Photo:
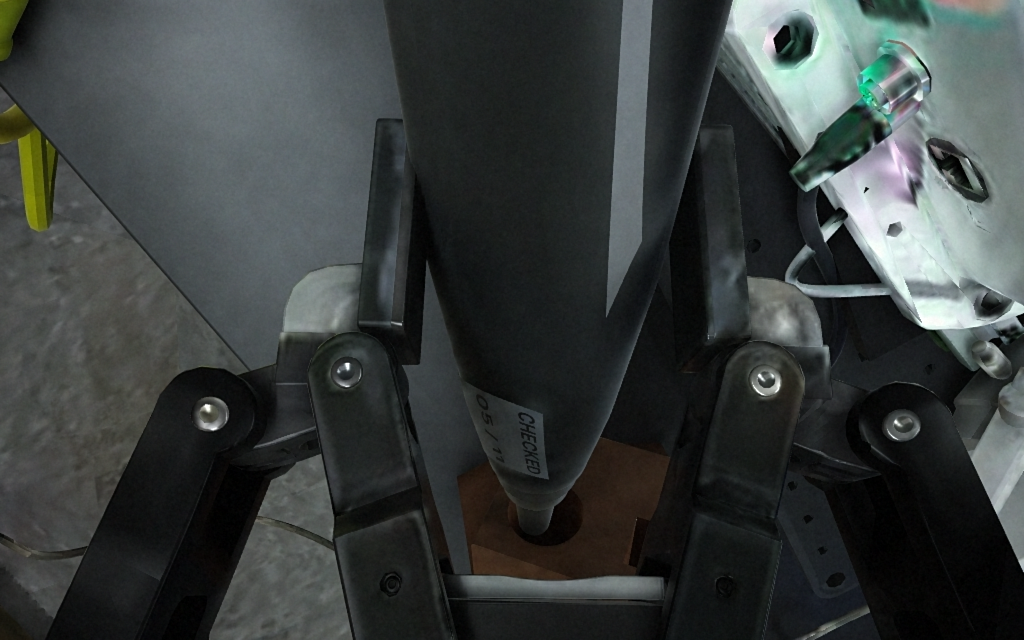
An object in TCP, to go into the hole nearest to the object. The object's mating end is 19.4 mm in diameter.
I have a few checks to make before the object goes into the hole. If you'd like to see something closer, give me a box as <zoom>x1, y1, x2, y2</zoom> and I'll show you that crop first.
<zoom>380, 320, 670, 610</zoom>
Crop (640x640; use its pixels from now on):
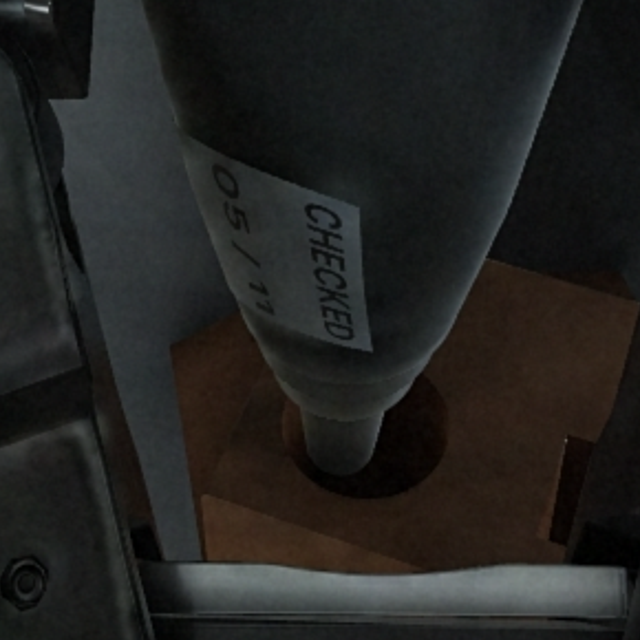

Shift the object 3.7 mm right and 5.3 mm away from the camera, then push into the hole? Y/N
No. Tilt the object's back end 9° away from the camera, pivoting on its leading end. Then make that move, and slide it straight in.
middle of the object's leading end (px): (340, 442)
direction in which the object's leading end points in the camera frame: [0.01, 0.62, 0.79]
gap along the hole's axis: 2.9 mm
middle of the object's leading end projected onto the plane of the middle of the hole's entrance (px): (340, 453)
